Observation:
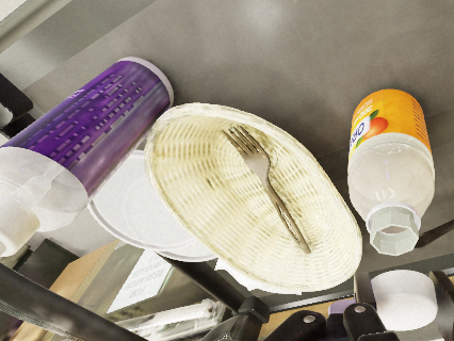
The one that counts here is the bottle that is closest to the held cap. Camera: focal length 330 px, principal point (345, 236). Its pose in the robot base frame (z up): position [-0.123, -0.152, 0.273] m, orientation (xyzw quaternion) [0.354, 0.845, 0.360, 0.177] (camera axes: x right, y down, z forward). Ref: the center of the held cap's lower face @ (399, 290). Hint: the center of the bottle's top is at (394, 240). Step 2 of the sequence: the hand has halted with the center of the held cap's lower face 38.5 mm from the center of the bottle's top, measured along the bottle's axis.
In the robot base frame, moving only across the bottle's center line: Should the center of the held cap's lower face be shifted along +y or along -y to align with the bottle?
+y
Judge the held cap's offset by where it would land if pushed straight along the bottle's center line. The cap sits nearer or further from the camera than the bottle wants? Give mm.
Nearer, 5.6 mm.
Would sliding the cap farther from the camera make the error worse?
No
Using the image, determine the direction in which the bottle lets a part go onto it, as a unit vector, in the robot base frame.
[0.00, 0.00, -1.00]
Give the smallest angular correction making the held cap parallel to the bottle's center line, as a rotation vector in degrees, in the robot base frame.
[0, 0, 0]
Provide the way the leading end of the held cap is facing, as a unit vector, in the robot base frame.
[0.01, -0.01, -1.00]
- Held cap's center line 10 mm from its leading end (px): (401, 307)
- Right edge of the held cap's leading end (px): (434, 288)
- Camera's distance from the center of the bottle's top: 19.8 cm
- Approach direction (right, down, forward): [0.04, -0.73, 0.68]
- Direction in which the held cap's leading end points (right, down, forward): [0.04, -0.73, 0.68]
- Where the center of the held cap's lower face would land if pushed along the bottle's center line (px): (395, 234)
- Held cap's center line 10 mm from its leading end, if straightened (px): (401, 307)
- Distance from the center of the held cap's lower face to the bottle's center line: 5.7 mm
